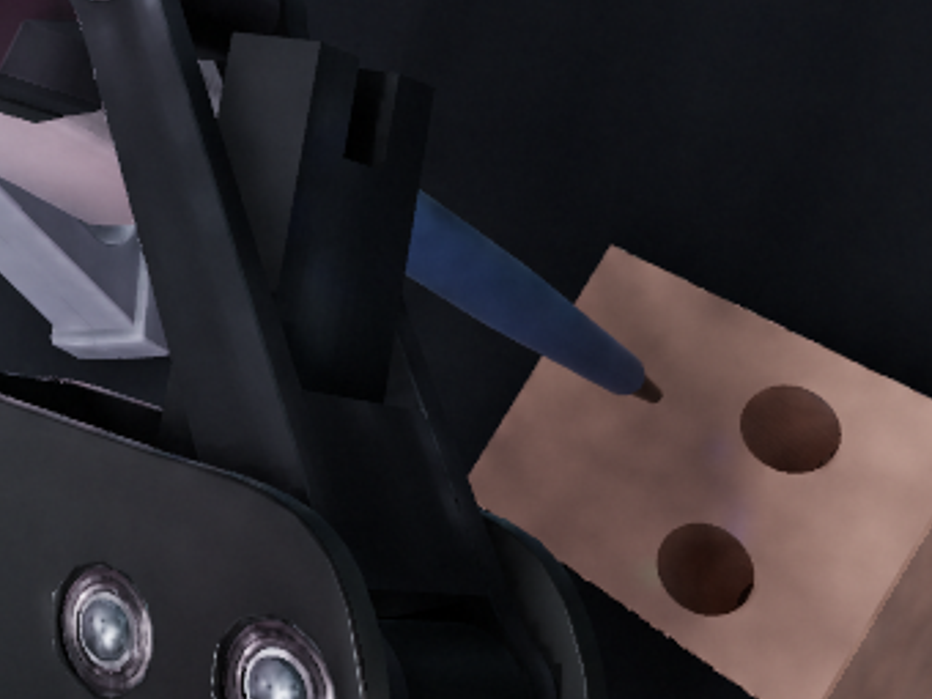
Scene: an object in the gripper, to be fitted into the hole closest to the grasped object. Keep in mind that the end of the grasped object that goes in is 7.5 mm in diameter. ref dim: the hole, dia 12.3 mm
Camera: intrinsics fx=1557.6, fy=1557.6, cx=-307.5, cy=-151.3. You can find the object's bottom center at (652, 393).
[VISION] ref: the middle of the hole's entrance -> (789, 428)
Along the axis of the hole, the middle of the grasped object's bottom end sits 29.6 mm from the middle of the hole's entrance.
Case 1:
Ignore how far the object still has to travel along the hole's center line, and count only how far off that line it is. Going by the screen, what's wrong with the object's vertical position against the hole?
It's low
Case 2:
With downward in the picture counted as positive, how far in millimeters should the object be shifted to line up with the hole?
-2.5 mm
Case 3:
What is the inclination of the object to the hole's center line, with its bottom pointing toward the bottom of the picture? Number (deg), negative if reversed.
-1.4
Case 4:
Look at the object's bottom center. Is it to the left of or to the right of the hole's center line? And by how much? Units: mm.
7.5 mm left
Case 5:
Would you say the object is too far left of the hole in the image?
Yes
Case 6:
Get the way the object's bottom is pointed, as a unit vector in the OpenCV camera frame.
[0.74, 0.47, 0.47]
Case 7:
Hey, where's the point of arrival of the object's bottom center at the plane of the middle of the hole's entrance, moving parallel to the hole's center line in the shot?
(743, 464)
